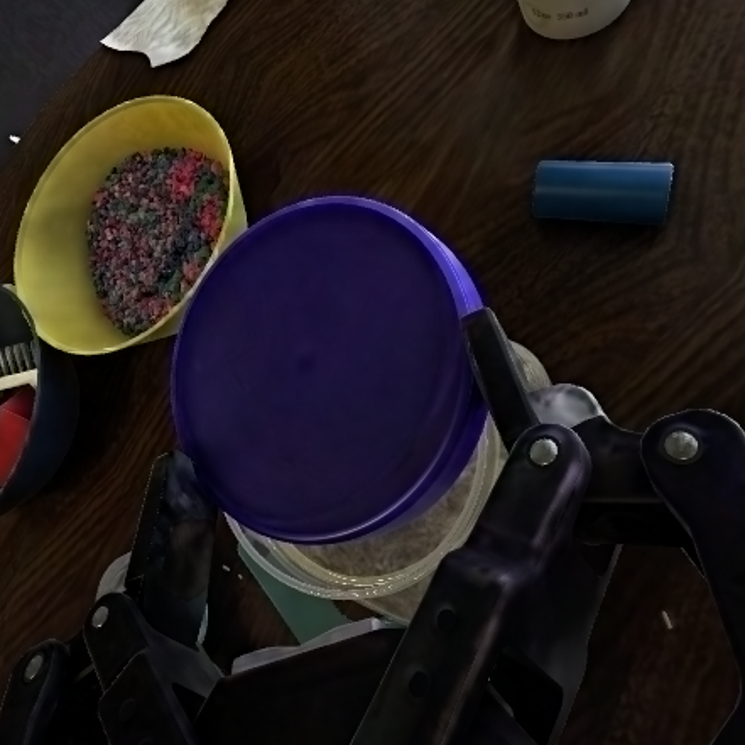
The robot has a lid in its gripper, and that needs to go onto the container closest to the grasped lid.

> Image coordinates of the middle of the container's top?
(335, 433)
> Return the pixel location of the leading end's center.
(329, 366)
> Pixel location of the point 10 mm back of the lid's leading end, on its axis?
(312, 360)
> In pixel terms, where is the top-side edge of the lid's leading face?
(379, 213)
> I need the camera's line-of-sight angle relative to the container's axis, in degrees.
23.4
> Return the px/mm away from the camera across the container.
3.1
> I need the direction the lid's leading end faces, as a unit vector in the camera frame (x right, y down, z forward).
[0.49, 0.24, 0.84]
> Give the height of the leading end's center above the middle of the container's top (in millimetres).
10.0
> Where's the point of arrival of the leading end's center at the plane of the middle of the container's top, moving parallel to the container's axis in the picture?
(342, 372)
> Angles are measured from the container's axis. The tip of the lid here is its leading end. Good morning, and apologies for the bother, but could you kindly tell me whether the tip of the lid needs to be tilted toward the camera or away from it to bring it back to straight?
Away
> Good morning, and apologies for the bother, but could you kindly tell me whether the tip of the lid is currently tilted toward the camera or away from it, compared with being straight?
Toward
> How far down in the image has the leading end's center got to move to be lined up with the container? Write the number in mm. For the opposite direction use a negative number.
17.7
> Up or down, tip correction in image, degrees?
Down 3.8°
